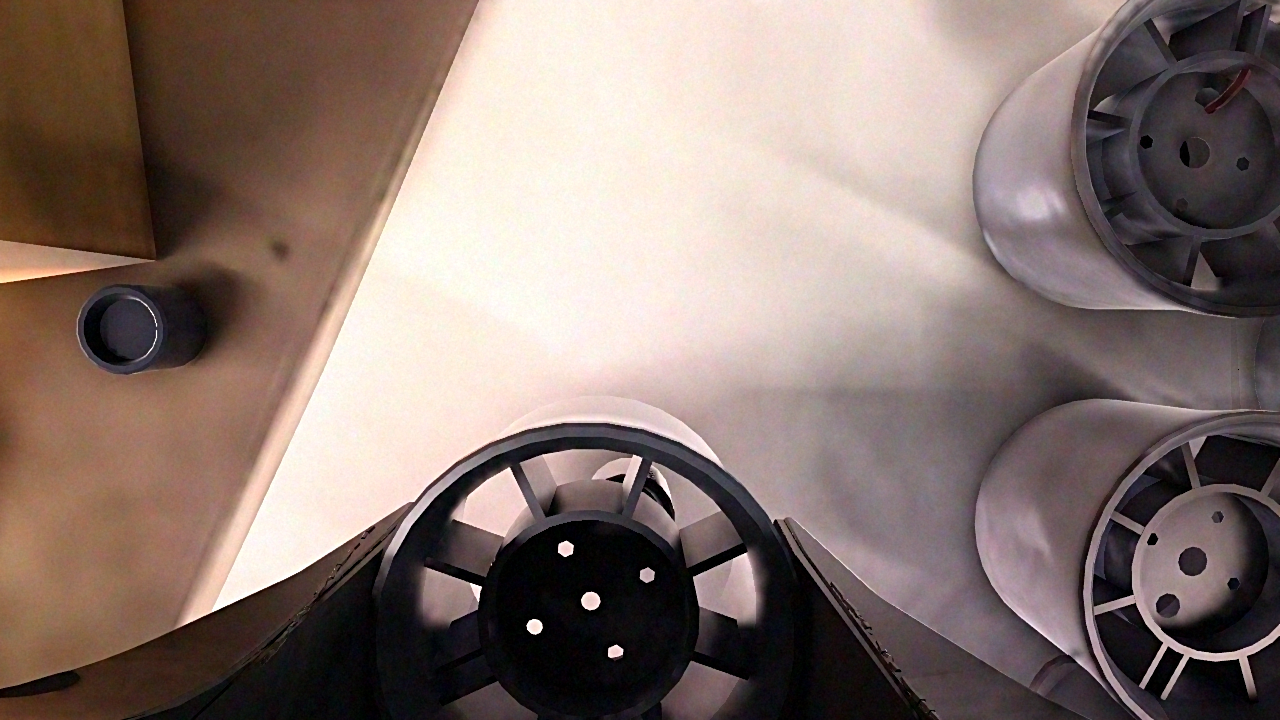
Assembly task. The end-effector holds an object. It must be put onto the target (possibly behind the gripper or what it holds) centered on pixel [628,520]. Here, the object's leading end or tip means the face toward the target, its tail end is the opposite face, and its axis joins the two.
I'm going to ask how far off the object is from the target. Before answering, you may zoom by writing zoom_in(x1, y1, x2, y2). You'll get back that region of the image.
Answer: zoom_in(410, 230, 900, 720)
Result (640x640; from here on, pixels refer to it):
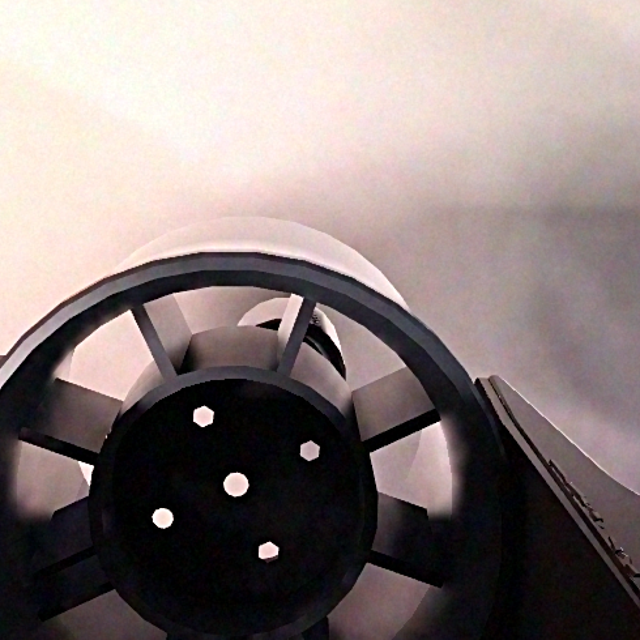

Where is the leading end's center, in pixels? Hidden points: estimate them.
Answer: [246, 402]

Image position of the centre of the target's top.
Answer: [285, 379]

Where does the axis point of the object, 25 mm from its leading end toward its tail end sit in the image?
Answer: [239, 459]

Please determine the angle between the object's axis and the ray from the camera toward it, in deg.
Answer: 15.3

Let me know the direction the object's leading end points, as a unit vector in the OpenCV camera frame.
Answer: [-0.01, -0.08, 1.00]

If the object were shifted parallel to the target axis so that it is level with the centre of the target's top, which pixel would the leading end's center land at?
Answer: [247, 387]

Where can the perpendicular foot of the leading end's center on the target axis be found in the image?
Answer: [286, 393]

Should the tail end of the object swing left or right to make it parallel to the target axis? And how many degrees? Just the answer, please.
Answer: 0.3° right

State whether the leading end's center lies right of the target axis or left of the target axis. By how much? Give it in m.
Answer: 0.0056 m left

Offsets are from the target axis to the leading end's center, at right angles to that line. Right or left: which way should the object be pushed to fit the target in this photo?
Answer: It should be pushed to the right.

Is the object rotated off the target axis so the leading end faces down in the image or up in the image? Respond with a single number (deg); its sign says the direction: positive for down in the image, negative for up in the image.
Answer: -1.0

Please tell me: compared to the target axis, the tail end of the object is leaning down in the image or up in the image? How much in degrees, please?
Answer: 1.0° down

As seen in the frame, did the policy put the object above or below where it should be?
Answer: Below

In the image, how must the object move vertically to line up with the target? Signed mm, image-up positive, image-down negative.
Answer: +1.2 mm
